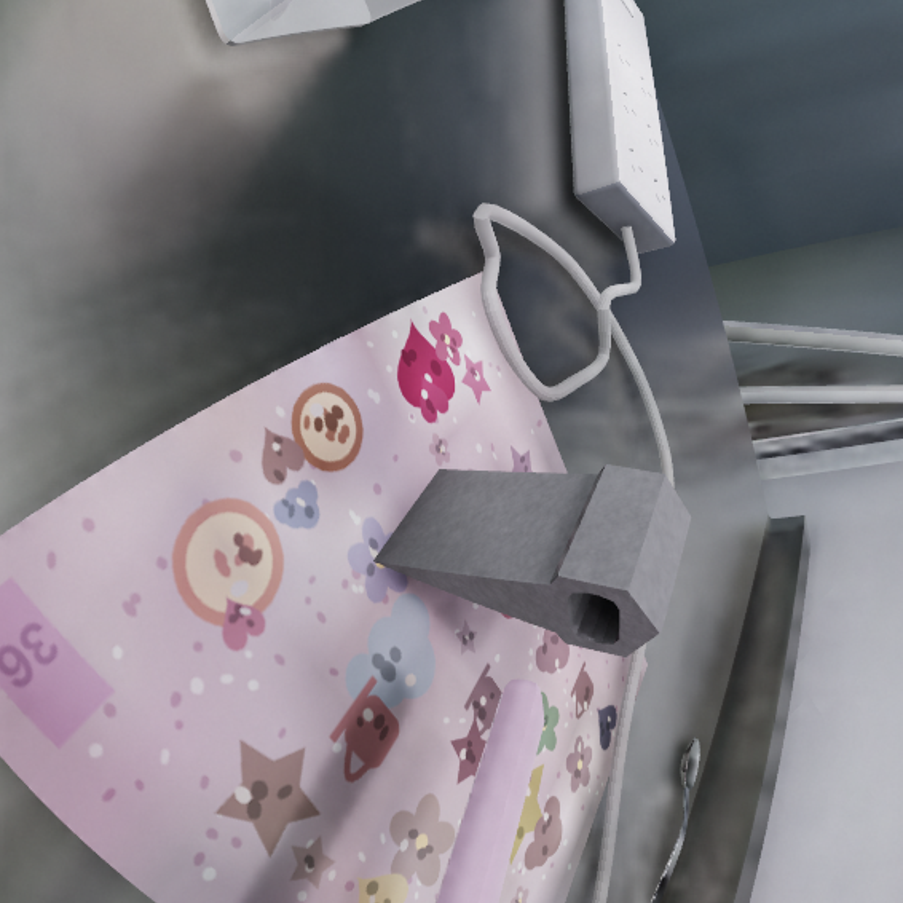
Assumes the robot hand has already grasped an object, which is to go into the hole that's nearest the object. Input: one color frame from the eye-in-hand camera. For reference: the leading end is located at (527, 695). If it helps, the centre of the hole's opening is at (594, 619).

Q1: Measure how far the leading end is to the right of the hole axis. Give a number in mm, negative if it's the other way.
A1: -7.4

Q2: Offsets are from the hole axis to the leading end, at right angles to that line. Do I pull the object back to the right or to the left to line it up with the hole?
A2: right

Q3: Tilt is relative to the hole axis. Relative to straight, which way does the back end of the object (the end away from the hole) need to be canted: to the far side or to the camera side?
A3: Far side

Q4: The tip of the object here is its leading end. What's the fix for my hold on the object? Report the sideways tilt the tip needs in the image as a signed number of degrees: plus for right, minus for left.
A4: 5°
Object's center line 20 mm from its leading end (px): (503, 776)
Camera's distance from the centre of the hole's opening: 14.3 cm
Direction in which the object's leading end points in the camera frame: [0.14, -0.46, 0.88]
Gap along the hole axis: 23.7 mm
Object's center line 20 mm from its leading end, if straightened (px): (492, 778)
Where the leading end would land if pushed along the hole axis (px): (563, 609)
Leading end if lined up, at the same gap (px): (561, 707)
